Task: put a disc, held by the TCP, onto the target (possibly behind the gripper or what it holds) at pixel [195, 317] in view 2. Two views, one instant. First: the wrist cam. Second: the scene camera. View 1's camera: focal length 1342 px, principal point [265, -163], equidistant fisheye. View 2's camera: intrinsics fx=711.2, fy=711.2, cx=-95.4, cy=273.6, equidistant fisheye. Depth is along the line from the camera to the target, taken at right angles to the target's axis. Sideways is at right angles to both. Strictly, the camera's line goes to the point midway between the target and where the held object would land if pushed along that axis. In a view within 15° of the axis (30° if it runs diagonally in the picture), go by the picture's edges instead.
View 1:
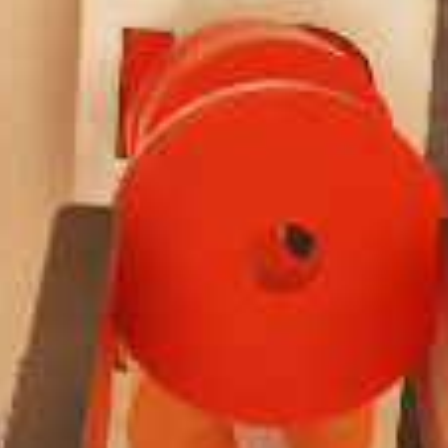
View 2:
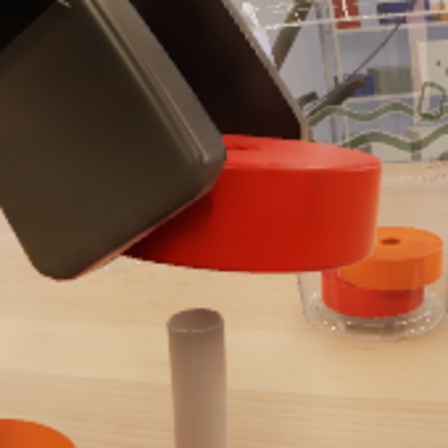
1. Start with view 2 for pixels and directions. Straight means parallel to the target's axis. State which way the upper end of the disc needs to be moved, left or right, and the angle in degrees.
Left, 9 degrees

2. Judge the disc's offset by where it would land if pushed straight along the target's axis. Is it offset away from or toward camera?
Away

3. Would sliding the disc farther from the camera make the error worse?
Yes

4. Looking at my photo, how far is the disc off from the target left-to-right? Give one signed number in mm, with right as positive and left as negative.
+4.0 mm

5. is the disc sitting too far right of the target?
yes

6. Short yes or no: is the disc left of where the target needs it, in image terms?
No
